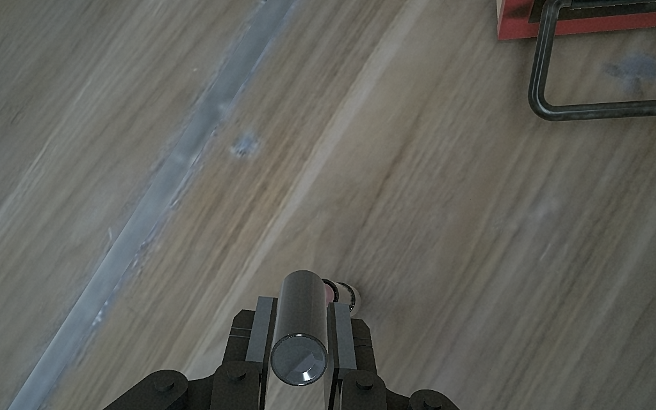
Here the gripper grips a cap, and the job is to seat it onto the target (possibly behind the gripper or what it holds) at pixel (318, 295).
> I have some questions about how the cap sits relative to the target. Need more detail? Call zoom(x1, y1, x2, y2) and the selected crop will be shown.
zoom(240, 230, 340, 330)
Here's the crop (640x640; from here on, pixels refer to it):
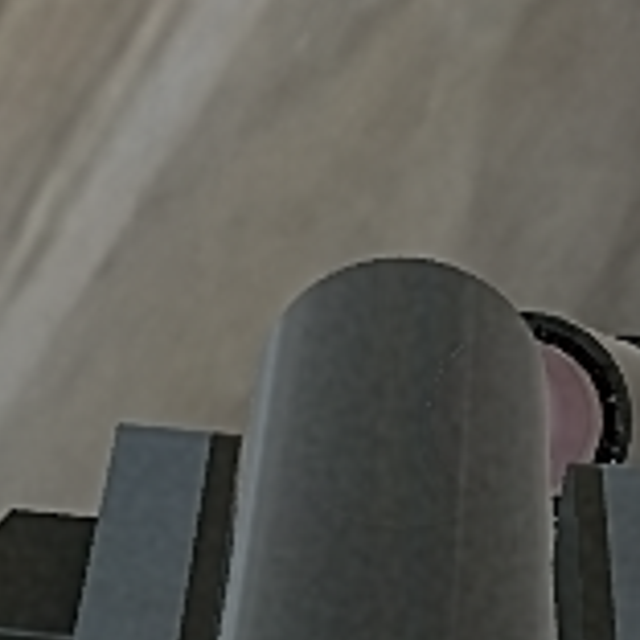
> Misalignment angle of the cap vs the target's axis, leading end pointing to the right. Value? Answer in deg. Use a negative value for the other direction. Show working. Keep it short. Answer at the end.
Leading end at (401, 395)
30 mm back along its center line: (390, 601)
If it were straight, that would be at (268, 364)
The difference has a component of 107.8 px to the right
At about 17.46 px/mm, that's 107.8 / 17.46 = 6.2 mm
Its tail end leans asin(6.2 / 30) = 12° that way, so its leading end points to the left
Answer: -12
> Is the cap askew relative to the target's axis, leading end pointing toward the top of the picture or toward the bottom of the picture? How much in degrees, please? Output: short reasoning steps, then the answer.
Leading end at (401, 395)
30 mm back along its center line: (390, 601)
If it were straight, that would be at (268, 364)
The difference has a component of 235.8 px toward the bottom of the picture
At about 18.34 px/mm, that's 235.8 / 18.34 = 12.9 mm
Its tail end leans asin(12.9 / 30) = 25° that way, so its leading end points toward the top of the picture
Answer: up, 25 deg
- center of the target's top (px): (501, 416)
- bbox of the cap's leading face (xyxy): [254, 256, 547, 531]
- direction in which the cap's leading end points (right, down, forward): [-0.02, -0.23, 0.97]
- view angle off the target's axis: 13 deg
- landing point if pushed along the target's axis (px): (497, 417)
